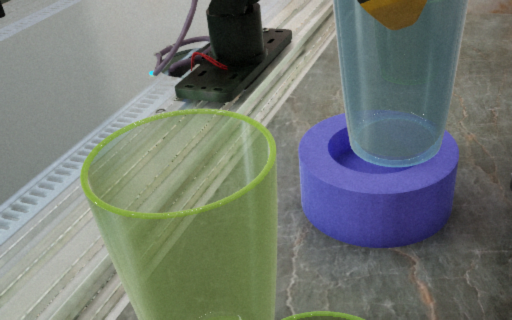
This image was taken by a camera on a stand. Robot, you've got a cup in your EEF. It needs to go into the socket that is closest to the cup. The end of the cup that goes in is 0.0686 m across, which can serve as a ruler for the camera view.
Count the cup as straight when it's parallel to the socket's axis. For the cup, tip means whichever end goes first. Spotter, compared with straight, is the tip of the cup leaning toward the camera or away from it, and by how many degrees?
Away from the camera, 3°

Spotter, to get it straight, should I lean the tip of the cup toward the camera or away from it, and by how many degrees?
Toward the camera, 3°

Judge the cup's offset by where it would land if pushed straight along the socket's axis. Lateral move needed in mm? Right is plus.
-13 mm

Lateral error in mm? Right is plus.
13 mm
